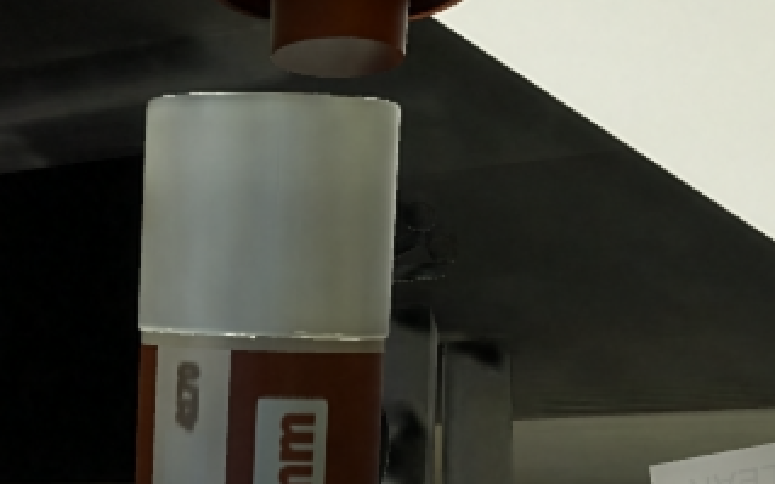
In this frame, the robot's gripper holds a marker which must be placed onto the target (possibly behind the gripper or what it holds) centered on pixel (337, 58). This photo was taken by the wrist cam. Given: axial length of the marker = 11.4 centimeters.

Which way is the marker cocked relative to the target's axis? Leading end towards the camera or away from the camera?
Towards
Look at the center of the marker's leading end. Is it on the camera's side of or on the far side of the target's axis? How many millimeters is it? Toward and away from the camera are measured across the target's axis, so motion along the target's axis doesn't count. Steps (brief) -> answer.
Leading end at (272, 101), target at (337, 58)
Gap along the axis ≈ 2.1 mm
Pushed straight on, it lands at (273, 73)
Its miss has a component of 15.3 px away from the camera
Scale that way ≈ 4.28 px/mm
Offset = 15.3 / 4.28 = 3.6 mm
So: Far side, 3.6 mm
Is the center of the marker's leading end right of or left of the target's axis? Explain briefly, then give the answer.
Leading end at (272, 101), target at (337, 58)
Gap along the axis ≈ 2.1 mm
Pushed straight on, it lands at (273, 73)
Its miss has a component of 63.6 px left
Scale that way ≈ 14.39 px/mm
Offset = 63.6 / 14.39 = 4.4 mm
So: Left
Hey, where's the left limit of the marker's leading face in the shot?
(147, 99)
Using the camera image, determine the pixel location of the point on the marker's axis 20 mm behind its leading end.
(260, 382)
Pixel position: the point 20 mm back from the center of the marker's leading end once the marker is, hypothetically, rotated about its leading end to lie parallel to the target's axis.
(263, 378)
